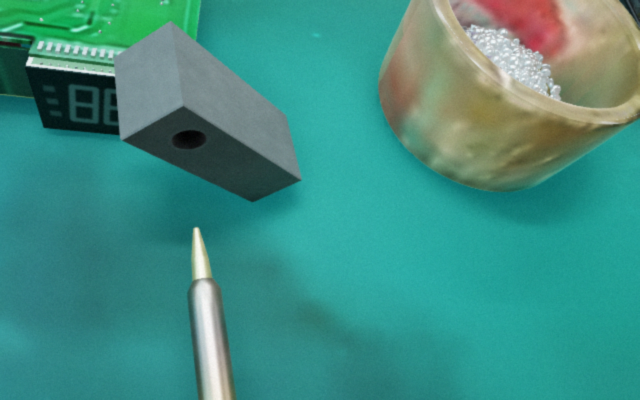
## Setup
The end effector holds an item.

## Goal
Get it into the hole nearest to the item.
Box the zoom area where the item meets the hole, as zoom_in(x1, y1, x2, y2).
zoom_in(40, 90, 290, 340)
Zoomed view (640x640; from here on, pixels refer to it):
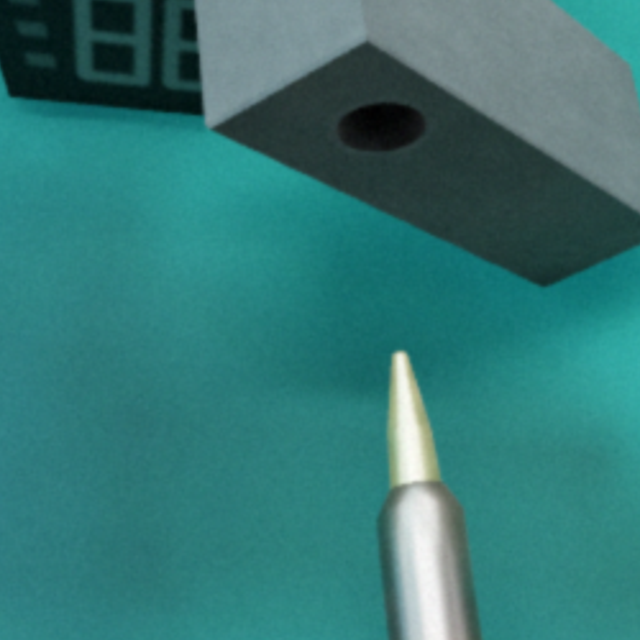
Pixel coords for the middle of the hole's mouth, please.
[381, 128]
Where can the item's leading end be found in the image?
[399, 351]
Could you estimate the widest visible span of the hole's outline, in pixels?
90 px
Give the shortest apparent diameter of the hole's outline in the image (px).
48 px
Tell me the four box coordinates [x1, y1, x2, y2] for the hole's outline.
[336, 103, 426, 151]
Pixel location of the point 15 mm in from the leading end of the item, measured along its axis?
[418, 503]
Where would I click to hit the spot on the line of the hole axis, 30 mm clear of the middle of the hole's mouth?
[421, 392]
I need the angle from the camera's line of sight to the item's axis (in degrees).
66°
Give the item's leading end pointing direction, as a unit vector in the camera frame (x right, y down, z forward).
[-0.22, -0.88, 0.42]
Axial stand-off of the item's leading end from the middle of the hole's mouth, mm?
26 mm
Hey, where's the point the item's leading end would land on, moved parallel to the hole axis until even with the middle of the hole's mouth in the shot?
[365, 117]
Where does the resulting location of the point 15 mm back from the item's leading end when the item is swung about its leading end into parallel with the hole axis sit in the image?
[420, 503]
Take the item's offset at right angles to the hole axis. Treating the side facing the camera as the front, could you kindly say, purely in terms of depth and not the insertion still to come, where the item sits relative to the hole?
In front of it
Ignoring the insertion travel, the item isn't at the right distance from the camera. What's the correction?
Move it farther from the camera.
